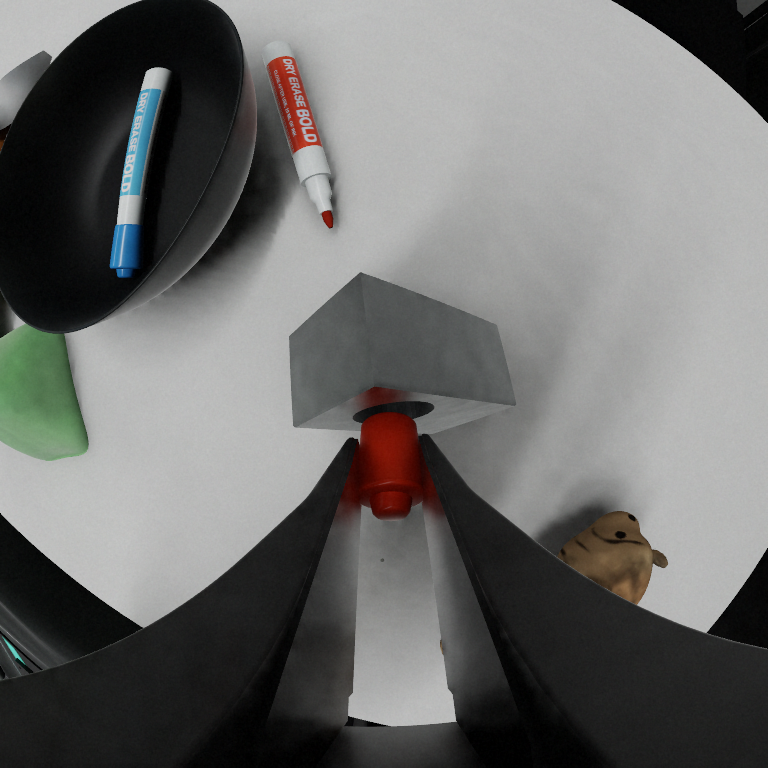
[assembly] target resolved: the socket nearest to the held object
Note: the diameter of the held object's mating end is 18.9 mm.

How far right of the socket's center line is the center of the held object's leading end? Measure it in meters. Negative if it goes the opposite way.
-0.0020
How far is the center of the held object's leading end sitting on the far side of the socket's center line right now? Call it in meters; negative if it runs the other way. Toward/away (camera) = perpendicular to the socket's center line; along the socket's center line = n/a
0.0017
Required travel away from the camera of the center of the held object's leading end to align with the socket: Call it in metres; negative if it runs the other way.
-0.0017
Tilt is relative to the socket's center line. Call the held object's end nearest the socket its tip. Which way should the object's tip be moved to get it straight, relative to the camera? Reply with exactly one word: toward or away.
toward
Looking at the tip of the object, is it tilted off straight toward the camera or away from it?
Away
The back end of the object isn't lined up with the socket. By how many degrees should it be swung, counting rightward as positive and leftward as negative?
+4.7°
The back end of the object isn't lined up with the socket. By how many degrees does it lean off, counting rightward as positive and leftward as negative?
-4.7°
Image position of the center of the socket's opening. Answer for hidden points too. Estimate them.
(393, 413)
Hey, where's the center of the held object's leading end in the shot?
(388, 427)
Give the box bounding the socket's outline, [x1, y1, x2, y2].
[352, 401, 434, 423]
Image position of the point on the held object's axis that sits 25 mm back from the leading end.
(391, 504)
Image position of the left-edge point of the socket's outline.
(352, 419)
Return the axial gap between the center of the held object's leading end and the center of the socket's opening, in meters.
0.0037 m
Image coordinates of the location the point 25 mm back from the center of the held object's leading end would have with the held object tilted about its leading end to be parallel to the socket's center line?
(399, 509)
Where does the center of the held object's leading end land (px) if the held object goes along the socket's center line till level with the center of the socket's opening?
(387, 415)
